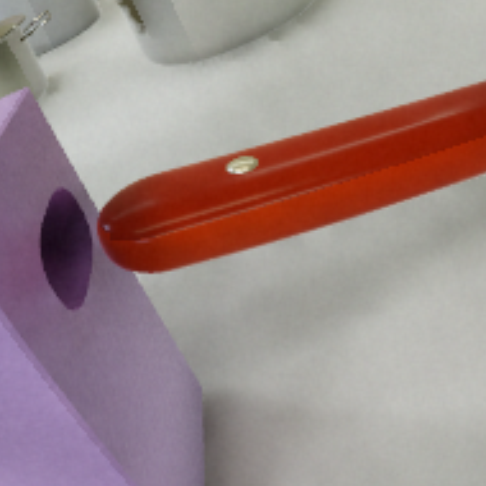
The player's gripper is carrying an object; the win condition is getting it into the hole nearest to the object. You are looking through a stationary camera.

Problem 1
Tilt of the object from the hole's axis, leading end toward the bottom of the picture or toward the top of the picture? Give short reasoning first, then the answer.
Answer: Leading end at (99, 235)
30 mm back along its center line: (324, 178)
If it were straight, that would be at (319, 149)
The difference has a component of 29.4 px toward the bottom of the picture
At about 8.0 px/mm, that's 29.4 / 8.0 = 3.7 mm
Its back end leans asin(3.7 / 30) = 7° that way, so its leading end points toward the top of the picture
Answer: up

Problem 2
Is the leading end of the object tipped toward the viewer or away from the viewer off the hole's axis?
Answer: toward

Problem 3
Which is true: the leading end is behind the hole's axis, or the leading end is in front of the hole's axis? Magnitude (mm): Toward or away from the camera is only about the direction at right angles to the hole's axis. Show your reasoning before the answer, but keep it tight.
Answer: Leading end at (99, 235), hole at (68, 245)
Gap along the axis ≈ 2.4 mm
Pushed straight in, it lands at (83, 241)
Its miss has a component of 14.7 px away from the viewer
Scale that way ≈ 2.86 px/mm
Offset = 14.7 / 2.86 = 5.1 mm
Answer: behind, 5.1 mm
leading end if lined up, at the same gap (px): (85, 239)
